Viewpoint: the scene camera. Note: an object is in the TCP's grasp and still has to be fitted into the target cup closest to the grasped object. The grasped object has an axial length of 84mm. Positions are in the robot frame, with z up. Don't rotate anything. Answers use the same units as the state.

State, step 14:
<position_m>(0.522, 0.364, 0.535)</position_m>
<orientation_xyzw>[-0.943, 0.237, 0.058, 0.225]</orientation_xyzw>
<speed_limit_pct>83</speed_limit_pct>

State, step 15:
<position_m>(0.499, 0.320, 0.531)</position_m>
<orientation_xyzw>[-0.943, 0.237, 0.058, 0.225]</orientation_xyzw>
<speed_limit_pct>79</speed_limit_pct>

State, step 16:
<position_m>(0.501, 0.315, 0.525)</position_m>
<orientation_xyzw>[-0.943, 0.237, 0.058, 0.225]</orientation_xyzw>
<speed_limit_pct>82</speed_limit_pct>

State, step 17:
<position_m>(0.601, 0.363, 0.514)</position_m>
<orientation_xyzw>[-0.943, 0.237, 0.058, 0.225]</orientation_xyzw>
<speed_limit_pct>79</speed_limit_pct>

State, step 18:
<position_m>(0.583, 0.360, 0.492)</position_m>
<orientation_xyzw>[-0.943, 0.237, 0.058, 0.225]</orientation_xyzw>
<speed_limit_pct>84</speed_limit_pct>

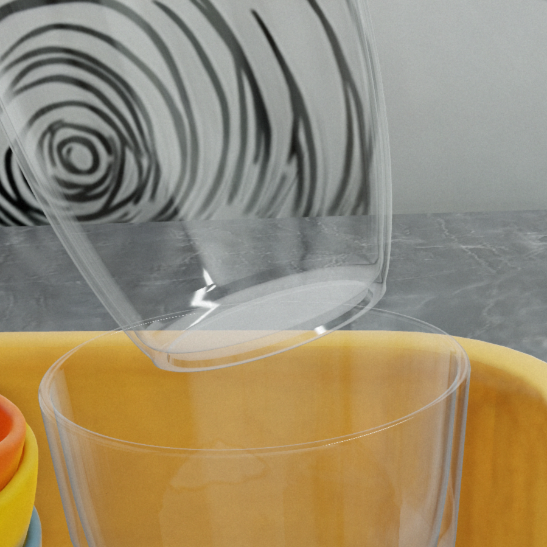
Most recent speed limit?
84%
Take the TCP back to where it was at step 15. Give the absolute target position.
(0.499, 0.320, 0.531)
